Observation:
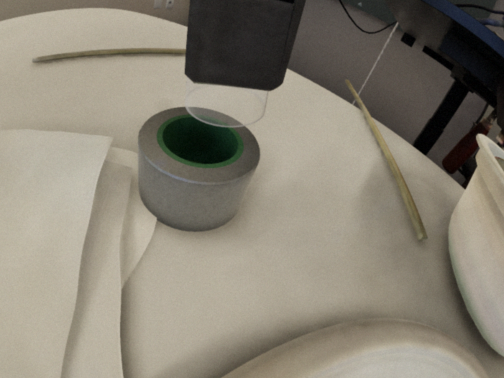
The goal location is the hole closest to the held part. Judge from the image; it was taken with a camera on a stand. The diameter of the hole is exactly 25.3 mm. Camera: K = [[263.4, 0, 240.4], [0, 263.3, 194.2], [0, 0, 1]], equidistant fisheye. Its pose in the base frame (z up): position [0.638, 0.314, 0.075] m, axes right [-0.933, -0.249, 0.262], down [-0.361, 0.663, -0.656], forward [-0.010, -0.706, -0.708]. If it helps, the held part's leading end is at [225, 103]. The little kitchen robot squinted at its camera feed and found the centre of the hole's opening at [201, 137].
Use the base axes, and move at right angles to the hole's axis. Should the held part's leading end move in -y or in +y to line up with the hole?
+y

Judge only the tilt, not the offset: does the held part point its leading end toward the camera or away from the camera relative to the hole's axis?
Away

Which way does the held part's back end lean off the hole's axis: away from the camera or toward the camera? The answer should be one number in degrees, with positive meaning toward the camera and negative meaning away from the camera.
+4

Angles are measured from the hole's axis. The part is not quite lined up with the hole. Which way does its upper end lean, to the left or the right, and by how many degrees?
To the left, 7°

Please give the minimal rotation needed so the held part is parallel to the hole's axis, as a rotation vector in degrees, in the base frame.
[6, -6, 0]

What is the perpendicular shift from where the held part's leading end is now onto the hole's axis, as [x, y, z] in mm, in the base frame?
[4.8, 1.1, 0.0]

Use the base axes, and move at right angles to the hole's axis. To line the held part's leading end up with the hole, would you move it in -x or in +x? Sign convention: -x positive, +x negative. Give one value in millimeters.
-4.8

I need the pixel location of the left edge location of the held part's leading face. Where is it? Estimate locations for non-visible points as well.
[185, 98]

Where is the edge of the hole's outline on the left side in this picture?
[163, 130]

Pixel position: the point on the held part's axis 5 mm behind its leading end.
[227, 89]

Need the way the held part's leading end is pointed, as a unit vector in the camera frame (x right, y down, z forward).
[-0.14, 0.62, 0.77]

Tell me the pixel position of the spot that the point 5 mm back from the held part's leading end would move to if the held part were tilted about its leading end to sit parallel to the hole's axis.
[229, 88]

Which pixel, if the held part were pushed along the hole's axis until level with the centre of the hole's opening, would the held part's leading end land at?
[215, 141]
